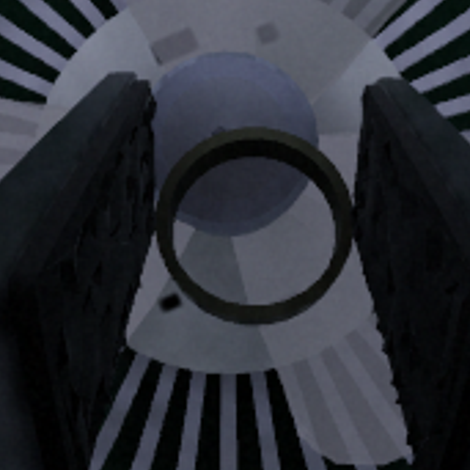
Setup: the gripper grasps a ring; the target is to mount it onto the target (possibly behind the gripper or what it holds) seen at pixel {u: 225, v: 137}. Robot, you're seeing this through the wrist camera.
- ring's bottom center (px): (254, 232)
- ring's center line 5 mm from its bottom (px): (254, 223)
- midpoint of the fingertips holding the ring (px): (255, 156)
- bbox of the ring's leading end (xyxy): [161, 146, 347, 325]
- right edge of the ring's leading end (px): (347, 232)
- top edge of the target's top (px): (226, 50)
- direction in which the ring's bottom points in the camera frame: [-0.02, 0.31, 0.95]

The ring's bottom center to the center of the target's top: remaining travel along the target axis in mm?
Unclear from nearly end-on: probably 0 to 6 mm. A look from the side would settle it.
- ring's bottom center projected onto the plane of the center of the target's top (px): (254, 233)

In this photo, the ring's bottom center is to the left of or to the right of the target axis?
right

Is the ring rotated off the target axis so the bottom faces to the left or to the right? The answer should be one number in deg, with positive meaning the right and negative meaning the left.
0

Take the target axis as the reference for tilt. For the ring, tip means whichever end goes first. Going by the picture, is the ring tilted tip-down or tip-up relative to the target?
tip-down

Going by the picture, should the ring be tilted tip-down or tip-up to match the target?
tip-up

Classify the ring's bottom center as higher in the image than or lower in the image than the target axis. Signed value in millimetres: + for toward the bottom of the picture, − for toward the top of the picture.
15

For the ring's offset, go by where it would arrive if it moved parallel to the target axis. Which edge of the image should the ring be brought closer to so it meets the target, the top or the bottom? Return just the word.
top
